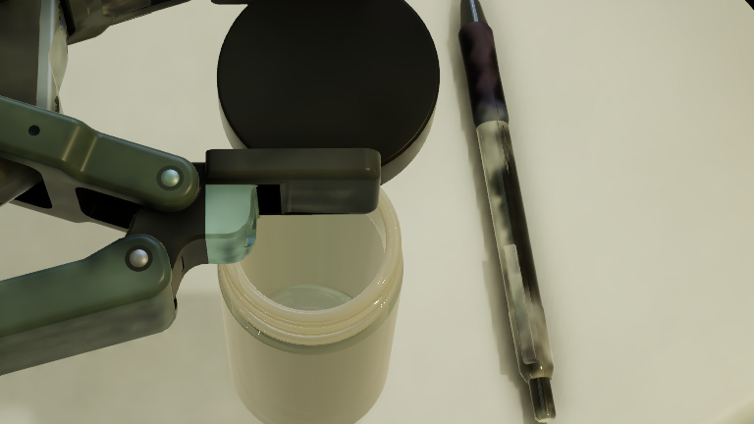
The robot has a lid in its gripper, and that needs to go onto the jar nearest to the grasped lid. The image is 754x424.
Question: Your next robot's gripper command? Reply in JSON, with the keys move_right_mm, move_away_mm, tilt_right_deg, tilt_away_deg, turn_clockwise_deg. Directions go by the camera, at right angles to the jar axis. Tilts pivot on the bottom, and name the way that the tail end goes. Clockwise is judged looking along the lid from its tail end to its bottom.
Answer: {"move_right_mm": -3.2, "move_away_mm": -24.5, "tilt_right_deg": 0, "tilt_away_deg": 1, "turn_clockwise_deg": 0}
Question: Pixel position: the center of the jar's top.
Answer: [310, 236]
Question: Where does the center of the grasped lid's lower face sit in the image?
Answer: [327, 96]
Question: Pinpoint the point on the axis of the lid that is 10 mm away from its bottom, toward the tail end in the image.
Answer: [328, 78]
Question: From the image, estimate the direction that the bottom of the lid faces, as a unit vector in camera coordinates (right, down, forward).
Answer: [-0.04, 0.35, 0.93]
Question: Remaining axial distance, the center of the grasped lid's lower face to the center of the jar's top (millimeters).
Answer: 27.4 mm
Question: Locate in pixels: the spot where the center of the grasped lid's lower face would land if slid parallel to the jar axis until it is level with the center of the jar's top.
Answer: [326, 143]
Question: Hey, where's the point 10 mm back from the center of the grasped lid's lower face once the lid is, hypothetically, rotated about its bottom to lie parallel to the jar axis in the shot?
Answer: [328, 77]
